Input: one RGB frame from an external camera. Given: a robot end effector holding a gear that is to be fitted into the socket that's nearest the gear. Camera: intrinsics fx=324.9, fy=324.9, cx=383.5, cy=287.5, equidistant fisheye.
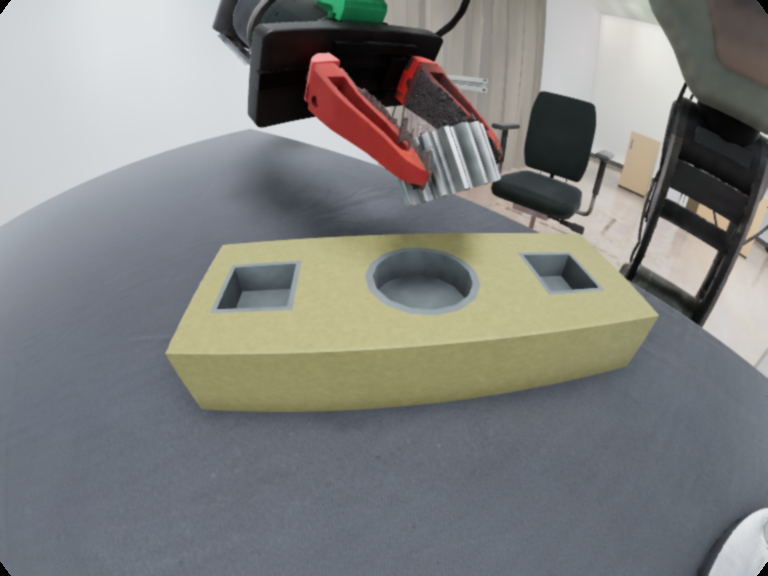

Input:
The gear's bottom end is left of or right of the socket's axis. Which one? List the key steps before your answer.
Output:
Bottom at (453, 192), socket at (423, 276)
Gap along the axis ≈ 36.4 mm
Pushed straight in, it lands at (444, 263)
Its miss has a component of 20.0 px right
Scale that way ≈ 2.14 px/mm
Offset = 20.0 / 2.14 = 9.3 mm
Answer: right

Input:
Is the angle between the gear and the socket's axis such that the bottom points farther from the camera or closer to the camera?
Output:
closer

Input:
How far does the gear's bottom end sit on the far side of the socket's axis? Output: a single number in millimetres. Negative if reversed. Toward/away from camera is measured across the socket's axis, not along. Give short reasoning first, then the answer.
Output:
Bottom at (453, 192), socket at (423, 276)
Gap along the axis ≈ 36.4 mm
Pushed straight in, it lands at (444, 263)
Its miss has a component of 15.6 px farther from the camera
Scale that way ≈ 1.18 px/mm
Offset = 15.6 / 1.18 = 13.2 mm
Answer: 13.2

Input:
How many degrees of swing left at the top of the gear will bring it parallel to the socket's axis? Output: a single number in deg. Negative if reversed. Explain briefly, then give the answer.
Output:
Bottom at (453, 192)
20 mm back along its center line: (439, 148)
If it were straight, that would be at (458, 147)
The difference has a component of 18.9 px left
At about 2.41 px/mm, that's 18.9 / 2.41 = 7.8 mm
Its top leans asin(7.8 / 20) = 23° that way, so its bottom points right
Answer: -23

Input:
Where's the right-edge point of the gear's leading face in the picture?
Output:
(500, 179)

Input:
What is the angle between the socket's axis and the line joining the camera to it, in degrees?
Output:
55°

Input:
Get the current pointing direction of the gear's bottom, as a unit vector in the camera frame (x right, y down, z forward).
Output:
[0.32, 0.92, 0.24]

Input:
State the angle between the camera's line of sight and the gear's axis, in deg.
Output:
89°

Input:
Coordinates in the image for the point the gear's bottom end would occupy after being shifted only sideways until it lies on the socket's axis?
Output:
(430, 200)
